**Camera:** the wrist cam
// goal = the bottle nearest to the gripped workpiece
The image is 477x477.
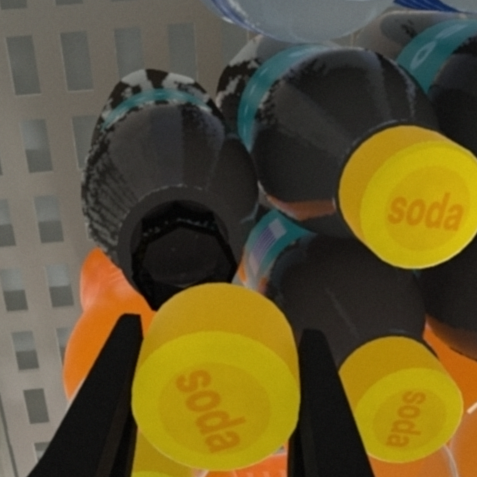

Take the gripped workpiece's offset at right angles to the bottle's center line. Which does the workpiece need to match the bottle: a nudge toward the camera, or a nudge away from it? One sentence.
It needs a nudge toward the camera.

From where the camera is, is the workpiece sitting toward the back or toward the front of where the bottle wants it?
back

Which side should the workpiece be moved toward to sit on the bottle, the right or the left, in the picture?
left

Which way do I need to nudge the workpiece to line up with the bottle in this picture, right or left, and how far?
Left, 3 mm

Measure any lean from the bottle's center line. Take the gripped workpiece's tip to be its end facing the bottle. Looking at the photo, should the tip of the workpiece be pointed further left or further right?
It should be pointed further left.
